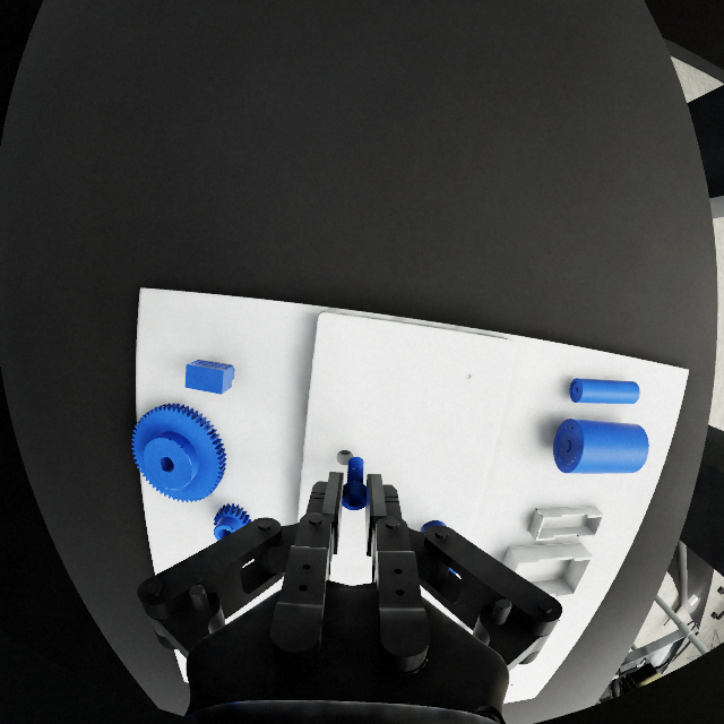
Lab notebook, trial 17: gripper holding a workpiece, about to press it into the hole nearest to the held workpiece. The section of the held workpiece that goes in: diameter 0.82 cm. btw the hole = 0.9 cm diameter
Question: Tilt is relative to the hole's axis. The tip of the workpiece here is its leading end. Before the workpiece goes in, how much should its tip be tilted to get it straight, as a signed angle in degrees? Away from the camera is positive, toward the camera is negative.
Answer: +19°
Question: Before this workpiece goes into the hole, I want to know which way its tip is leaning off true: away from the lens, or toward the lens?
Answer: Toward the lens
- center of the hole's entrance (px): [344, 457]
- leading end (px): [356, 461]
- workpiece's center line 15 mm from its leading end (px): [355, 482]
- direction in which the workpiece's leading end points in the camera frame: [0.02, -0.47, 0.88]
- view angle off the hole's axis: 24°
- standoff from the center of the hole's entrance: 5 mm
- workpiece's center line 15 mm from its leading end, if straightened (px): [356, 474]
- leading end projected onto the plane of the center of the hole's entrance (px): [356, 458]
